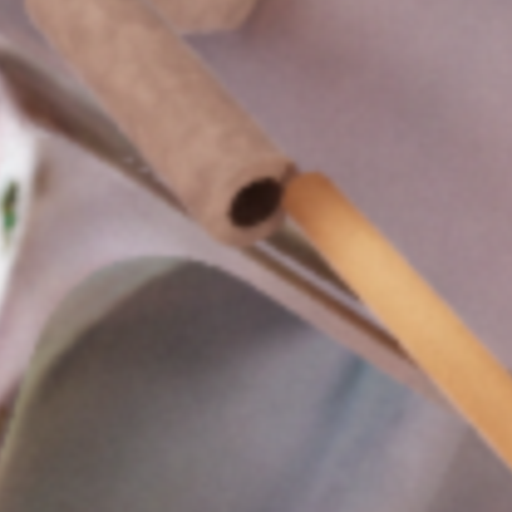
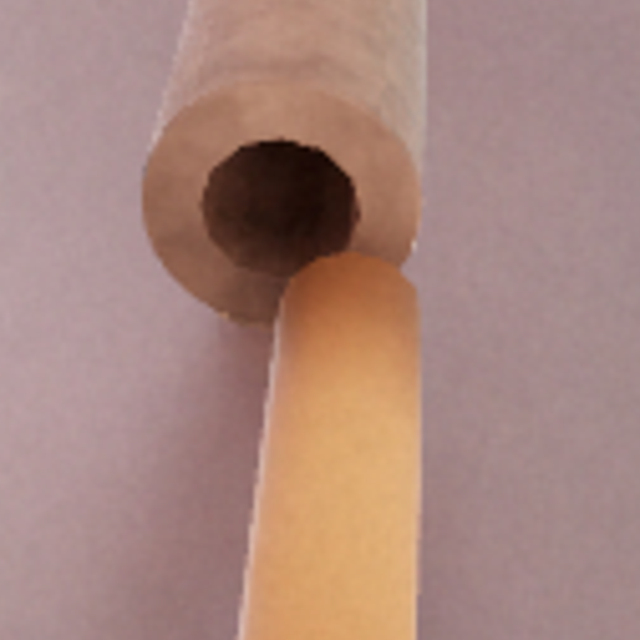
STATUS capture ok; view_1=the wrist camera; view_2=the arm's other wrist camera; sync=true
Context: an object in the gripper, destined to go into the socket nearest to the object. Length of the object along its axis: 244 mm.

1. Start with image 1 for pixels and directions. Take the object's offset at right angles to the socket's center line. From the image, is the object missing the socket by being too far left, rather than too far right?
No

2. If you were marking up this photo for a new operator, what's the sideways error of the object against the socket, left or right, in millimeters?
Right, 5 mm
